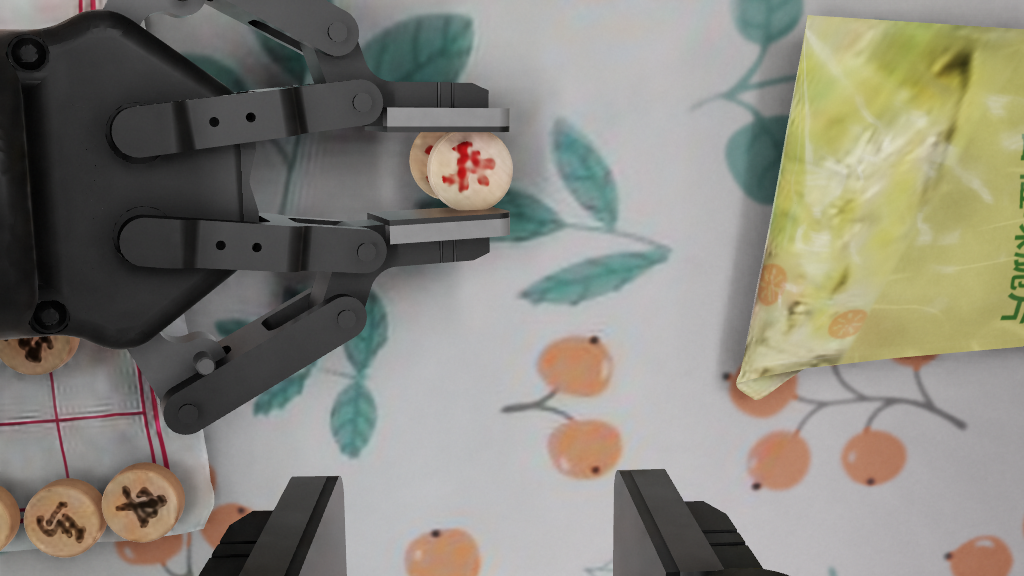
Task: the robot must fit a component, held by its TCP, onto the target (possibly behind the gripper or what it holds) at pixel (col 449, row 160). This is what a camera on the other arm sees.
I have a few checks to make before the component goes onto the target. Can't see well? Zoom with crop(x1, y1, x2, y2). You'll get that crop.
crop(360, 60, 590, 290)
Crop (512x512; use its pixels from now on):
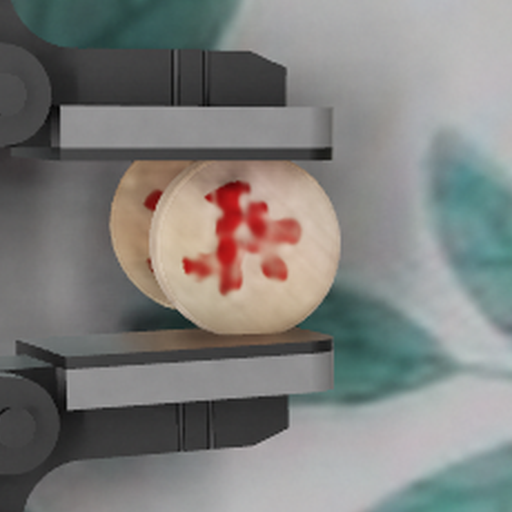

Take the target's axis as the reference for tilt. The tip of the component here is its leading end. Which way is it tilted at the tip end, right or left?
left

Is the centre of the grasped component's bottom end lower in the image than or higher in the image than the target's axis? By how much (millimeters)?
lower, 1.8 mm

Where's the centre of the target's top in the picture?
(199, 224)

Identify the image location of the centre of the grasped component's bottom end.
(239, 241)

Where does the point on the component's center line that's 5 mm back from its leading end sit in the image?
(245, 244)

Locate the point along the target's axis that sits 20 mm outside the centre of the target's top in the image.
(196, 233)

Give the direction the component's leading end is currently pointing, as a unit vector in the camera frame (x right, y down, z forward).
[-0.19, -0.17, 0.97]

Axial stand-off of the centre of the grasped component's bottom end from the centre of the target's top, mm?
Hard to tell when looking along the axis: roughly 0 to 18 mm. A look from the side would settle it.

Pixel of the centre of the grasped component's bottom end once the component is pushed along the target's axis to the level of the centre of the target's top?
(239, 237)

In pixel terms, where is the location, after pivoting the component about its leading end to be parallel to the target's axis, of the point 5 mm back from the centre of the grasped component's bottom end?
(239, 244)
